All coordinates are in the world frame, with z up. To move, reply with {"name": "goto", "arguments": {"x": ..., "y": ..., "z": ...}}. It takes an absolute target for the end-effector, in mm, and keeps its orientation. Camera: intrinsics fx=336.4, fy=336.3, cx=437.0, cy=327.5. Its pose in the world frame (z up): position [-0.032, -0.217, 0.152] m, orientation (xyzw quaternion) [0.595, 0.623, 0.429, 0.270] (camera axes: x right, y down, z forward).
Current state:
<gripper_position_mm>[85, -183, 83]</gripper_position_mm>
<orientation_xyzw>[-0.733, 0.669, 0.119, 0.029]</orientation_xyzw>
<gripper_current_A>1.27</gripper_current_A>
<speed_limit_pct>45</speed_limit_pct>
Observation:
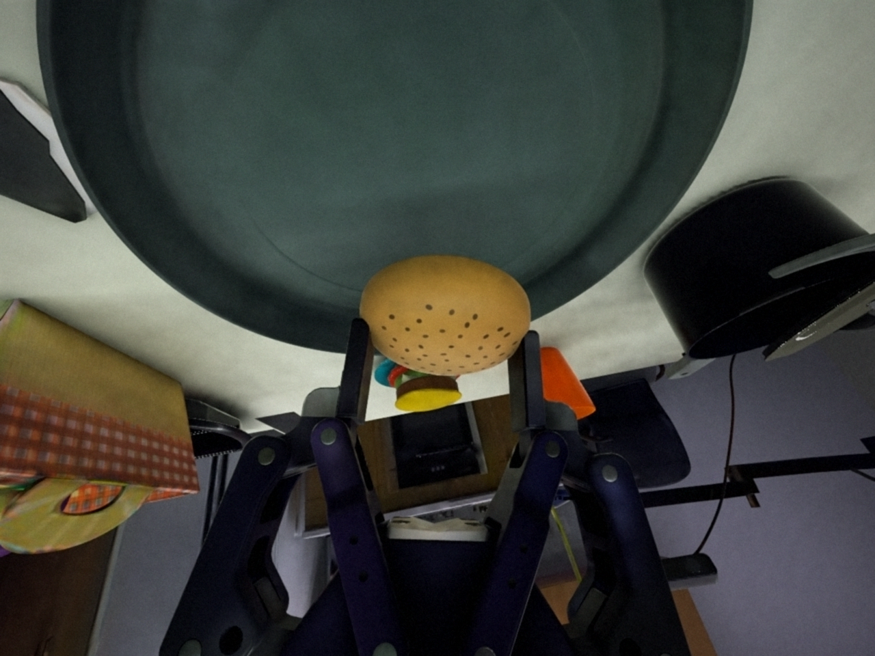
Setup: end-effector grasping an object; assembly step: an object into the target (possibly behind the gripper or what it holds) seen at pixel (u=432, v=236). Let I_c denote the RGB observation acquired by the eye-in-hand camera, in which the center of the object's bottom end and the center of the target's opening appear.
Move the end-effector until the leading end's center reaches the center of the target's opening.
{"name": "goto", "arguments": {"x": 84, "y": -181, "z": 41}}
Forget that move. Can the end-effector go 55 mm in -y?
{"name": "goto", "arguments": {"x": 85, "y": -238, "z": 83}}
